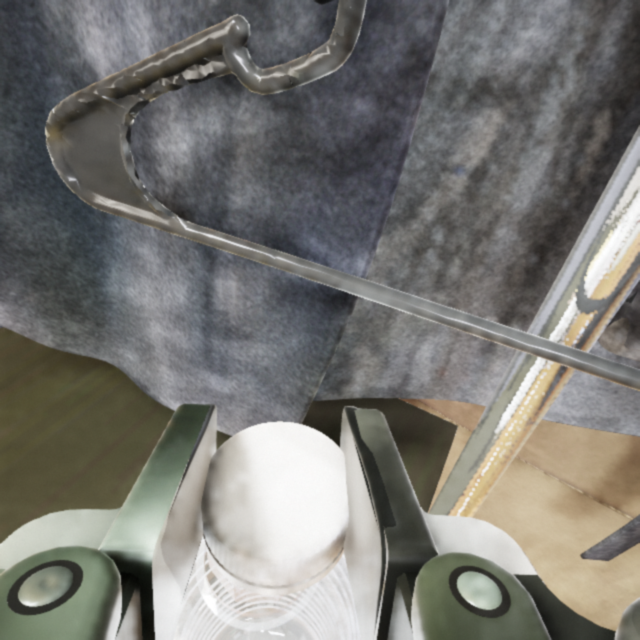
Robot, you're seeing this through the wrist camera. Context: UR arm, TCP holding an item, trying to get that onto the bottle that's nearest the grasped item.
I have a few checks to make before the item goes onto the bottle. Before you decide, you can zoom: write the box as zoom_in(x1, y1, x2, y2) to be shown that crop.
zoom_in(110, 360, 390, 640)
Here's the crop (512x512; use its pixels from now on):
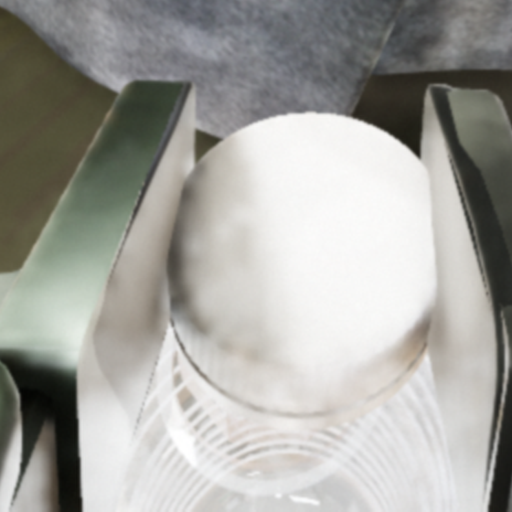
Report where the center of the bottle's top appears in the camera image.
(275, 315)
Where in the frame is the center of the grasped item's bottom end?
(307, 283)
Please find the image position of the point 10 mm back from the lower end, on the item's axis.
(309, 229)
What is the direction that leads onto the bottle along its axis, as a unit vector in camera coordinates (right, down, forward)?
[-0.08, 0.75, 0.66]
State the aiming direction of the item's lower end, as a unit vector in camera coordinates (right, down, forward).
[-0.08, 0.80, 0.59]
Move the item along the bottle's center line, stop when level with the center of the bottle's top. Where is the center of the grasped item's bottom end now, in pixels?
(305, 333)
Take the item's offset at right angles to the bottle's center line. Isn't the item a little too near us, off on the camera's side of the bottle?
Yes
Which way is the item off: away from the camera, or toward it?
toward
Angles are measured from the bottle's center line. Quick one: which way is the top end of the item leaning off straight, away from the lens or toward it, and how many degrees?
Away from the lens, 5°
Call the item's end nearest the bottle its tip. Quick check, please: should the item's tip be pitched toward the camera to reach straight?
No
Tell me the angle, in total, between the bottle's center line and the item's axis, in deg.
5
